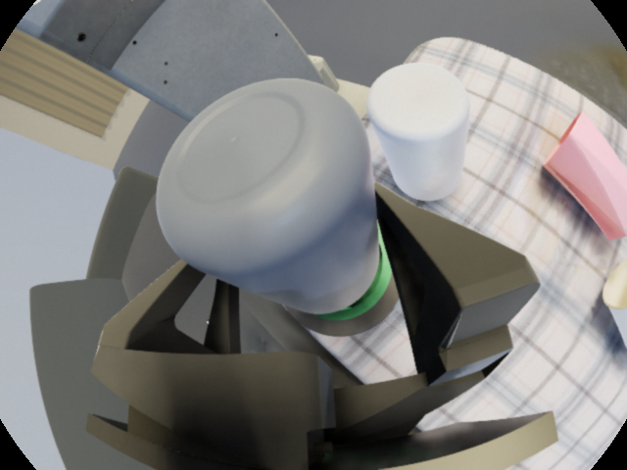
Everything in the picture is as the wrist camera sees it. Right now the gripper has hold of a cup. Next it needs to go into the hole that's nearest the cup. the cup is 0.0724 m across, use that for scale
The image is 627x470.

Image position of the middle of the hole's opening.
[334, 261]
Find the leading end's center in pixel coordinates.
[320, 255]
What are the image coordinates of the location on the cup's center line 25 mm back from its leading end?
[309, 241]
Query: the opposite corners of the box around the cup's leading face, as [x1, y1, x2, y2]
[266, 203, 379, 314]
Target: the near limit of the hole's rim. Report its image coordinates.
[381, 273]
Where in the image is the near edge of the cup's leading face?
[377, 271]
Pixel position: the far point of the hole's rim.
[294, 251]
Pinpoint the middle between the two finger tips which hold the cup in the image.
[297, 214]
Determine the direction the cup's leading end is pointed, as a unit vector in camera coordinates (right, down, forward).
[0.25, 0.37, 0.90]
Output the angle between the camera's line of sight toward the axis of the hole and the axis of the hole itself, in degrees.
23 degrees
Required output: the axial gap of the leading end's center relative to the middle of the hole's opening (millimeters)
40.0 mm
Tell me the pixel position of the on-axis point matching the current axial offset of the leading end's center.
[310, 256]
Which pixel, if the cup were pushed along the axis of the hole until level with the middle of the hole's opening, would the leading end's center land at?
[342, 261]
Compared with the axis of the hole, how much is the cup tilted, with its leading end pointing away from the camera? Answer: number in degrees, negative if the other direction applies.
9
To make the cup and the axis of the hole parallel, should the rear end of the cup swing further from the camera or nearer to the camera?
Further
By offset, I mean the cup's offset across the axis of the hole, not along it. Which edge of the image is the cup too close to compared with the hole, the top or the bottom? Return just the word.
top
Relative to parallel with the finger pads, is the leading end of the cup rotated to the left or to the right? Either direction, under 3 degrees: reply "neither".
neither
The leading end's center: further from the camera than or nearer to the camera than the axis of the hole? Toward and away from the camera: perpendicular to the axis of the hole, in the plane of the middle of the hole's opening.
Nearer
